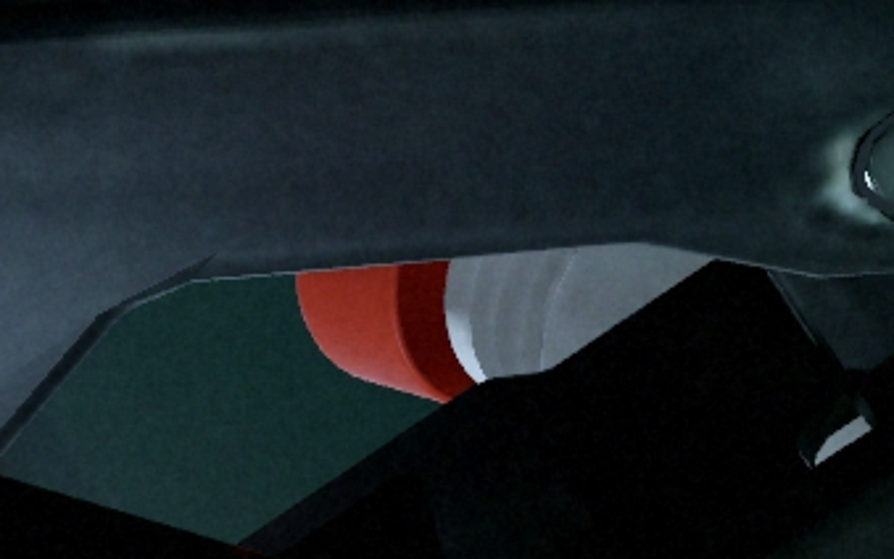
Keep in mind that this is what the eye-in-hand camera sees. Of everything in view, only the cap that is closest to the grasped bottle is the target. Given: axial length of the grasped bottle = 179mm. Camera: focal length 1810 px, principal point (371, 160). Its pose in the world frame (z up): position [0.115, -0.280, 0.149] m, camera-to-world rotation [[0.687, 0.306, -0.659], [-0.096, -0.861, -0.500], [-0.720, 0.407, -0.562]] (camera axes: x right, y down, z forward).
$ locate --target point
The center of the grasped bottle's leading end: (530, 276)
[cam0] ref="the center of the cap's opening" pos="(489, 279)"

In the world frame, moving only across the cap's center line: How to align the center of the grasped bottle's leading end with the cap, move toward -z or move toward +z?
-z

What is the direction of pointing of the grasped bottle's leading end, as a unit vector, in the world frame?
[-0.98, -0.16, -0.13]

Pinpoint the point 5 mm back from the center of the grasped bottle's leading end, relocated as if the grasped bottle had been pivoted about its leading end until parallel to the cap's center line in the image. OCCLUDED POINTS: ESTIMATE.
(566, 283)

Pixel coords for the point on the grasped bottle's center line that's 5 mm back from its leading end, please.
(562, 289)

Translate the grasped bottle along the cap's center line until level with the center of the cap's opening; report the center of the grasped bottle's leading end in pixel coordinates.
(431, 257)

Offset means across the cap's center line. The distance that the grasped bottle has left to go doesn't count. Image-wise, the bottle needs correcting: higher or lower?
Lower

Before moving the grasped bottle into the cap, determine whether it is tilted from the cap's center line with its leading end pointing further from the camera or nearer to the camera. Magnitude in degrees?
4° further

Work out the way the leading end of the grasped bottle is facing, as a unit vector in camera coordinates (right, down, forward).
[-0.56, -0.21, 0.80]

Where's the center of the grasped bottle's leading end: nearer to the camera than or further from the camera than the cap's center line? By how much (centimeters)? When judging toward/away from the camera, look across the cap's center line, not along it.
0.93 cm nearer

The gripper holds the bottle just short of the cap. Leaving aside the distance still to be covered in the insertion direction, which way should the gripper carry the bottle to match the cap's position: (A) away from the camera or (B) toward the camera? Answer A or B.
A

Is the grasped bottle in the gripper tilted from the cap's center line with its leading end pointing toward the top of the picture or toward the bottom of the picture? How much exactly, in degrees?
8° up

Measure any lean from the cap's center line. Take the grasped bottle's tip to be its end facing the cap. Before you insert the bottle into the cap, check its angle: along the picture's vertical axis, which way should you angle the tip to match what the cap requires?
Down

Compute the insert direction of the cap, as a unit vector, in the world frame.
[-0.97, -0.25, 0.00]

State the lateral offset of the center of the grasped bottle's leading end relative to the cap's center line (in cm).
0.94

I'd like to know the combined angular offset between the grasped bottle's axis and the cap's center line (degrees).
9
